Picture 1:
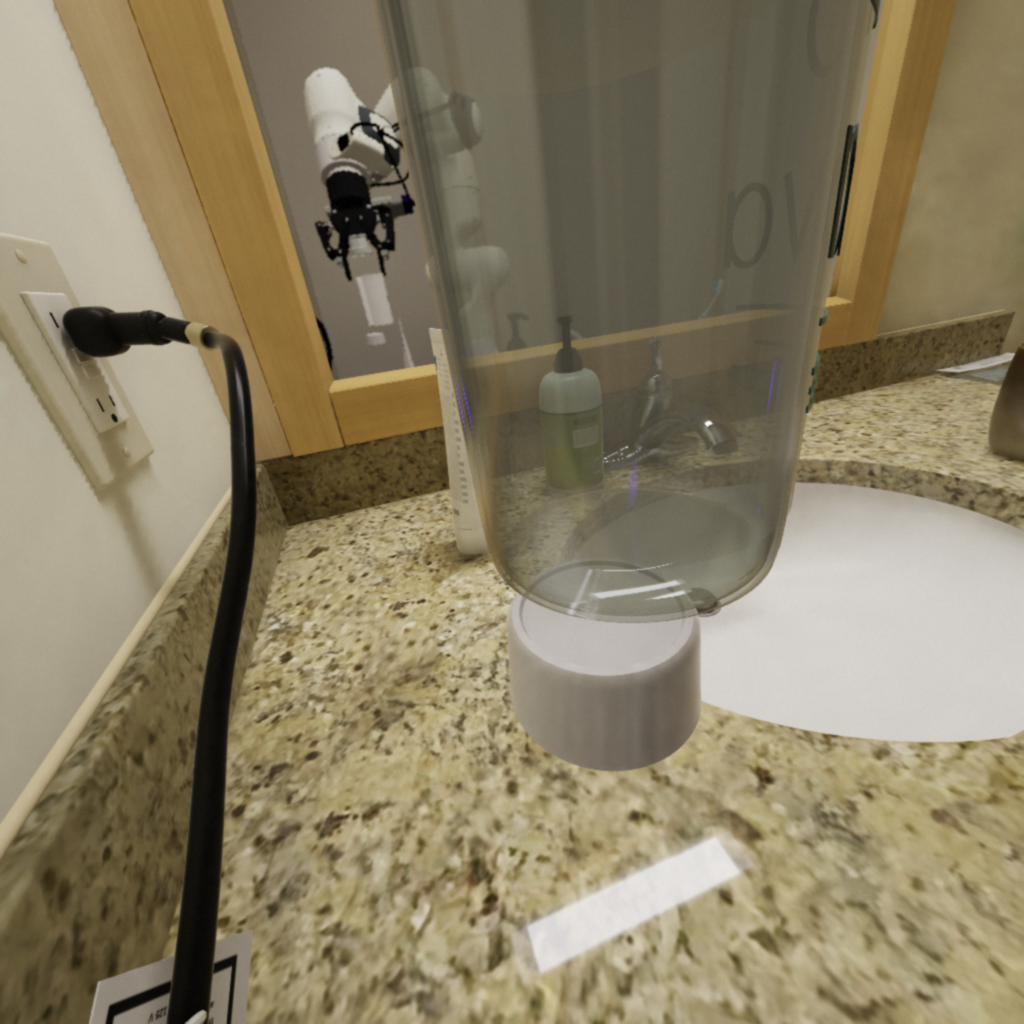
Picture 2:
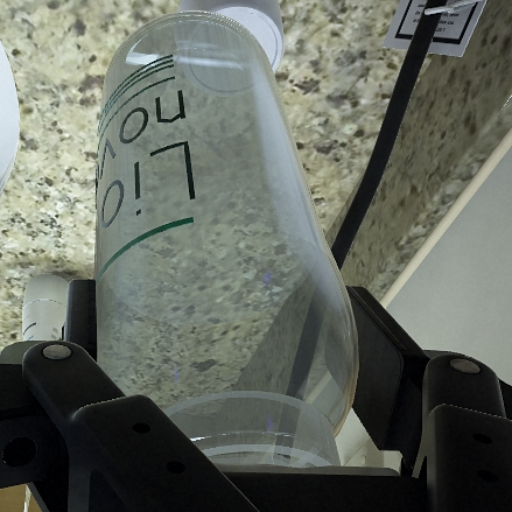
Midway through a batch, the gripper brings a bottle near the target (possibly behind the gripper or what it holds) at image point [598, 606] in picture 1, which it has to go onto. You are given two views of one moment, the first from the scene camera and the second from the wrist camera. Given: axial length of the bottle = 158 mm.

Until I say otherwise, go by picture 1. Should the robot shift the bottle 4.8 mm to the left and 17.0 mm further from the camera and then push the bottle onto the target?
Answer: Not yet. That move goes the wrong way. Move the bottle 4.8 mm to the left and 17.0 mm nearer to the camera. Then slide it straight on.
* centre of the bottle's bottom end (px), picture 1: (622, 539)
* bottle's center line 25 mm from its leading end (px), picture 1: (618, 421)
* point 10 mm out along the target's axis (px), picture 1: (597, 559)
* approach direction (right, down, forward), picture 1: [0.12, 0.88, 0.45]
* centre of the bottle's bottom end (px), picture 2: (185, 86)
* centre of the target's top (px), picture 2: (232, 54)
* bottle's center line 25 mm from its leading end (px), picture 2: (191, 131)
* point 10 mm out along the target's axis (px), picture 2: (236, 69)
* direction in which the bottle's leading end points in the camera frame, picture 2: [0.00, -0.74, 0.67]
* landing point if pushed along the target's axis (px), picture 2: (185, 80)
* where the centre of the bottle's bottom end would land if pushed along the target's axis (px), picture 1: (623, 554)

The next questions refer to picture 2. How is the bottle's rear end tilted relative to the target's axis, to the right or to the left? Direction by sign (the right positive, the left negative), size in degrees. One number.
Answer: 1

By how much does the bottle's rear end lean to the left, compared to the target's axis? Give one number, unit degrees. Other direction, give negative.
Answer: -1
